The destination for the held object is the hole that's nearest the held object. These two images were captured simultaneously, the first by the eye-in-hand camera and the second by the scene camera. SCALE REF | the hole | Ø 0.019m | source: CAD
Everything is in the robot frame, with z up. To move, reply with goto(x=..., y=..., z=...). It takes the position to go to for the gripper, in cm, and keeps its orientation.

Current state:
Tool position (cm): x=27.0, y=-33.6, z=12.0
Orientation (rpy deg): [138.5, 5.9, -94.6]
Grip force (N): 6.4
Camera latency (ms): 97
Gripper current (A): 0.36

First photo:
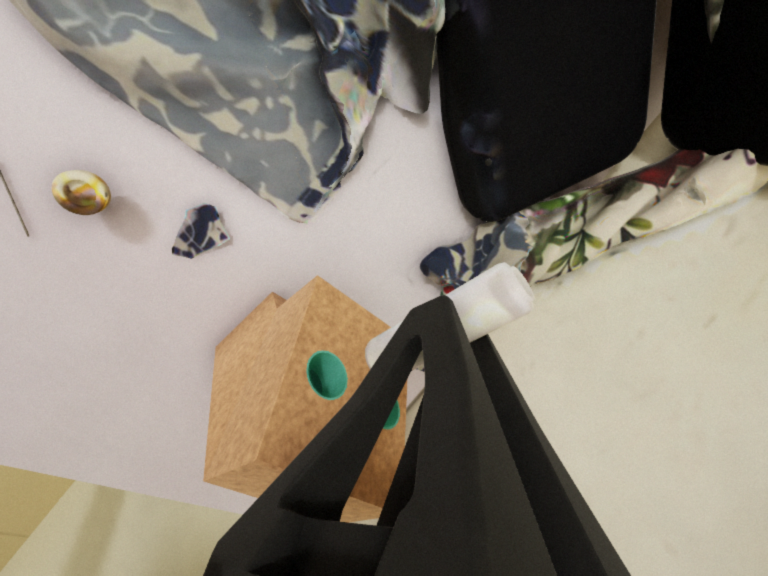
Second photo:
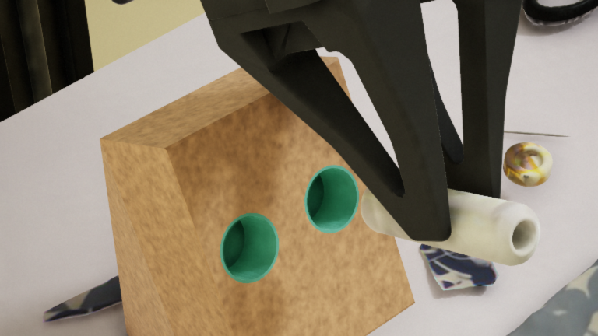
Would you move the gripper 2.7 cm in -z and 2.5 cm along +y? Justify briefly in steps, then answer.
Now at x=27.0, y=-33.6, z=12.0
Move by x=0.0, y=2.5, z=-2.7
x: 27.0 + 0.0 = 27.0
y: -33.6 + 2.5 = -31.1
z: 12.0 - 2.7 = 9.3
Final answer: goto(x=27.0, y=-31.1, z=9.3)
